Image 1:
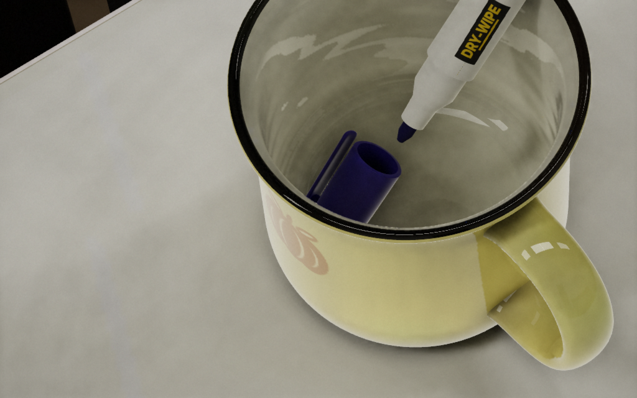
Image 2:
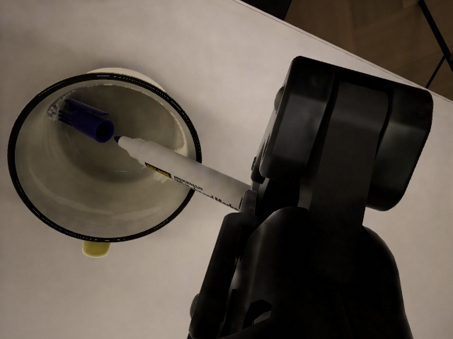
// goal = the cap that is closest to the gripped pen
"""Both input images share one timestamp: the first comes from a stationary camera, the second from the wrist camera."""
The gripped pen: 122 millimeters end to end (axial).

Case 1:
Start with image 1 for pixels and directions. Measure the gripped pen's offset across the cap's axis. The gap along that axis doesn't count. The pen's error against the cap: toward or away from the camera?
Away
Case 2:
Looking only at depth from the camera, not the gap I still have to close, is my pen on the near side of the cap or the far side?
It's on the far side.
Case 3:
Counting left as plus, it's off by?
-2.4 mm
